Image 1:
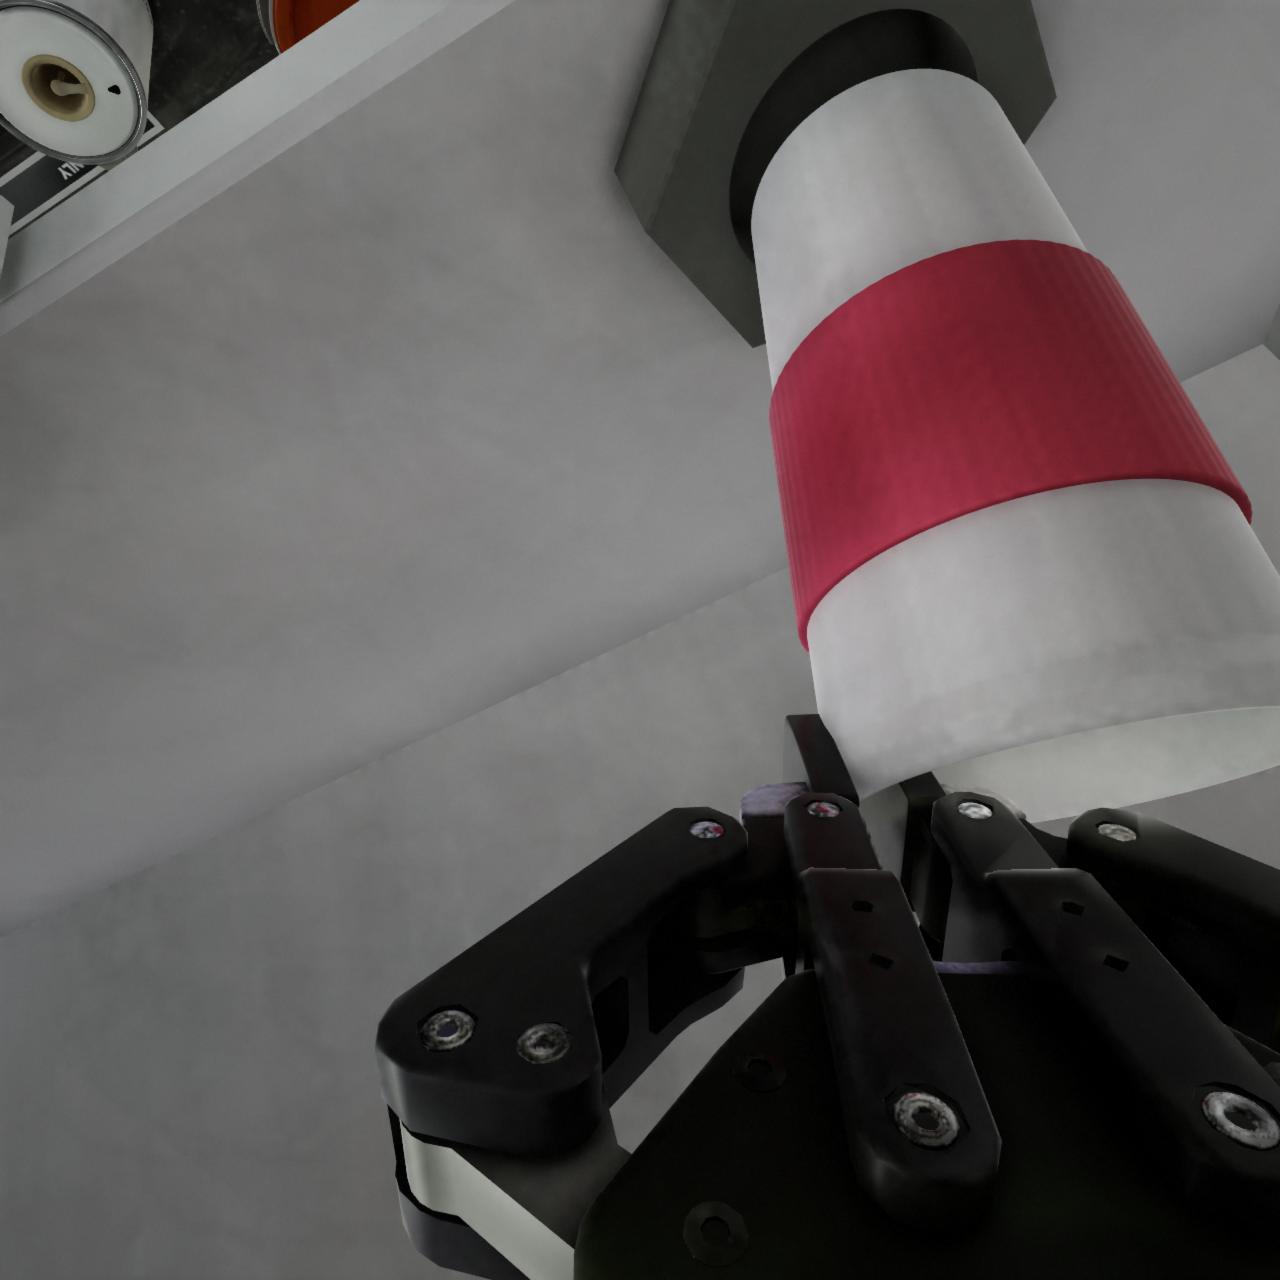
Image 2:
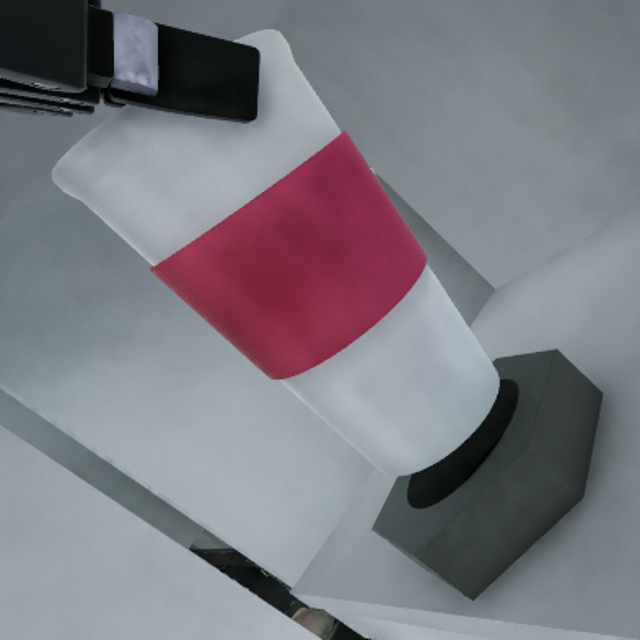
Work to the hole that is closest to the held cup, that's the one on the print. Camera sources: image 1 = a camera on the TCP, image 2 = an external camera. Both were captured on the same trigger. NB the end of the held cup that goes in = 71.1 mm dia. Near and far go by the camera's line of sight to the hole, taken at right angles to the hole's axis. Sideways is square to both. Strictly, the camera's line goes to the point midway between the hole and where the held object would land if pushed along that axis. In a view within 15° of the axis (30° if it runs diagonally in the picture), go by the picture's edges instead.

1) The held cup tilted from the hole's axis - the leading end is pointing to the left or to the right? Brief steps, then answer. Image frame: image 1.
Leading end at [875, 199]
50 mm back along its center line: [922, 340]
If it were straight, that would be at [966, 313]
The difference has a component of 51.0 px to the left
At about 4.73 px/mm, that's 51.0 / 4.73 = 10.8 mm
Its back end leans asin(10.8 / 50) = 12° that way, so its leading end points to the right
Answer: Right
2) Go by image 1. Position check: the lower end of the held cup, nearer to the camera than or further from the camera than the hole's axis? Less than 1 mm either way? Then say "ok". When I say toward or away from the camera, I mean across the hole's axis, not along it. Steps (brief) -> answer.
Image 1: leading end at [875, 199], hole at [852, 164]
Image 2: leading end at [437, 417], hole at [461, 440]
Let g be the gap along the axis, d the offset away from image 1's camera, and s the offset to the right in image 1
s ≈ -0.8 mm
In image 1 it looks 10.6 mm out along the axis: 0.65 g + 0.76 d = 10.6
In image 2 it looks 15.0 mm out along the axis: 0.94 g + 0.26 d + 0.23 s = 15.0
Solving: g = 16.1 mm, d = 0.2 mm
Answer: ok
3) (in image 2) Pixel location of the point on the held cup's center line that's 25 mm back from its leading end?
[404, 377]
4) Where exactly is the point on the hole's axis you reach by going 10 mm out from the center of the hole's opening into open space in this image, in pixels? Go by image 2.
[446, 426]
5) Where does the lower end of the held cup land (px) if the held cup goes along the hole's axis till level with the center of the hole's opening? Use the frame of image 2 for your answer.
[463, 438]
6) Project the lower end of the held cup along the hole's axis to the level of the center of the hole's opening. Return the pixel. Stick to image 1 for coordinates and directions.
[850, 168]
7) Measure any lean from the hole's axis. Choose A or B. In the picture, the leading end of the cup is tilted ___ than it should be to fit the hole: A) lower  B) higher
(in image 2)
A
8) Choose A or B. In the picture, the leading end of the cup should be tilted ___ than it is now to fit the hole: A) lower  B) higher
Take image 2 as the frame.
B
